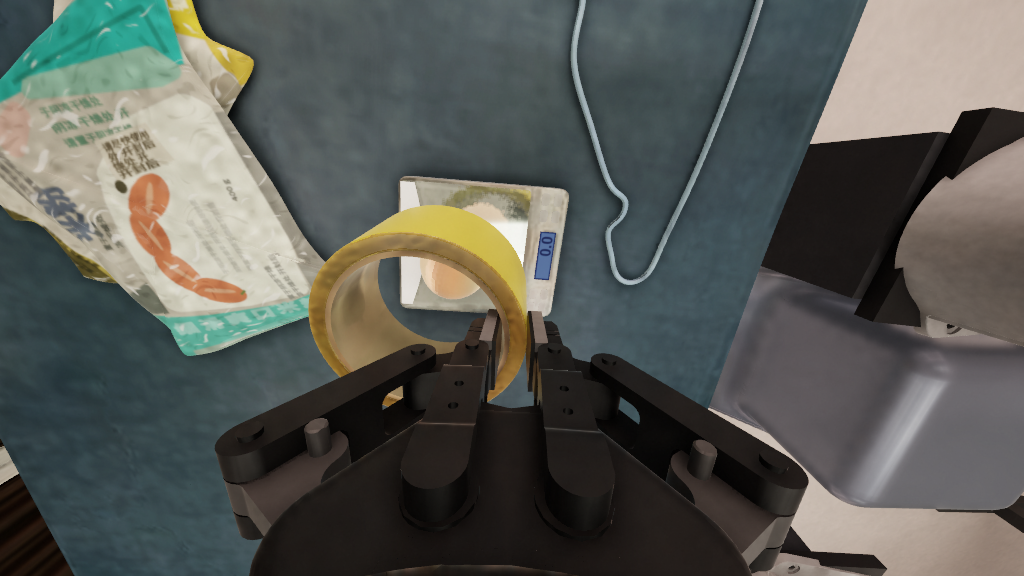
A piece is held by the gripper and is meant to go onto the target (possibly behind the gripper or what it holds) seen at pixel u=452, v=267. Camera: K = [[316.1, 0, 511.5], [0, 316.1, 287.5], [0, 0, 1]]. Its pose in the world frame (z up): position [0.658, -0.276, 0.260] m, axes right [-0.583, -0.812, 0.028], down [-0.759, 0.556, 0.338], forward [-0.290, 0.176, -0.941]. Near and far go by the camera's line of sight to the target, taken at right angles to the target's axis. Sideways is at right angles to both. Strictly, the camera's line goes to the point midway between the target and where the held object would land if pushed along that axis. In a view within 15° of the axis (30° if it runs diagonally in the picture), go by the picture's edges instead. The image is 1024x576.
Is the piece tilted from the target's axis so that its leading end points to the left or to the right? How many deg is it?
0 deg

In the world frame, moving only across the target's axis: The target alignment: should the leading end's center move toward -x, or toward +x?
+x

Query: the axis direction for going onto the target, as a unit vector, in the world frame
[0.00, 0.00, -1.00]

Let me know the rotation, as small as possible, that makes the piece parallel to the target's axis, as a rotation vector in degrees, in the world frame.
[7, 3, 0]

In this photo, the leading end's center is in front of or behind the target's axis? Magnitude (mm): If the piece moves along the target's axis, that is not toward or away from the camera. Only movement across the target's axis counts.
behind, 12 mm

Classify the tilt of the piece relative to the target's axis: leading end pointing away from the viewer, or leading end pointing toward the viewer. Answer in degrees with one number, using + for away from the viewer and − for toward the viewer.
-7

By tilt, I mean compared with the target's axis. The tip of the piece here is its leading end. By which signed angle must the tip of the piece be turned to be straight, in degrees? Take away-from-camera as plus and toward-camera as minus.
+7°

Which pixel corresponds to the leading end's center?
(443, 288)

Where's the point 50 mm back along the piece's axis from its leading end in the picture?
(419, 335)

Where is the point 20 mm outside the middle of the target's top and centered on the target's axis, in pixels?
(447, 276)

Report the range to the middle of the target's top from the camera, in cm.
20.3 cm

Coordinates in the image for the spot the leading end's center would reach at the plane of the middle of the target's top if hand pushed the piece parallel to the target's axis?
(445, 284)
